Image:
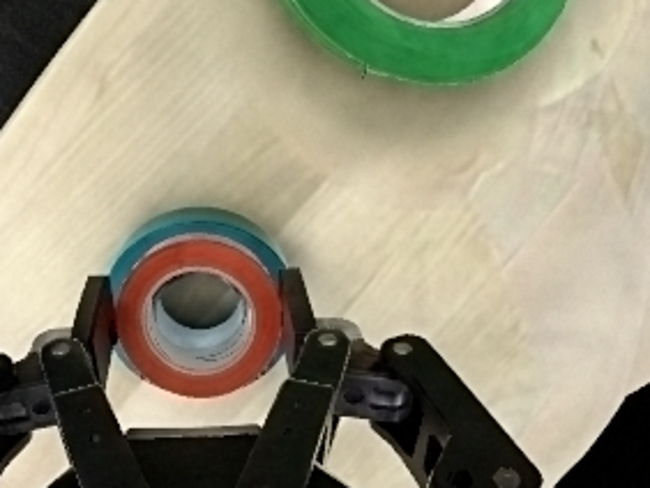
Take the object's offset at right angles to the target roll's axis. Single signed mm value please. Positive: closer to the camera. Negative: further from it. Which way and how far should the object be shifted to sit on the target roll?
-8.2
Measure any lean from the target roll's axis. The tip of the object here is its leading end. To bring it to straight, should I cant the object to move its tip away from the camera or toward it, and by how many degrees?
Tip toward the camera, 12°
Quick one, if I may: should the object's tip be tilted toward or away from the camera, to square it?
Toward
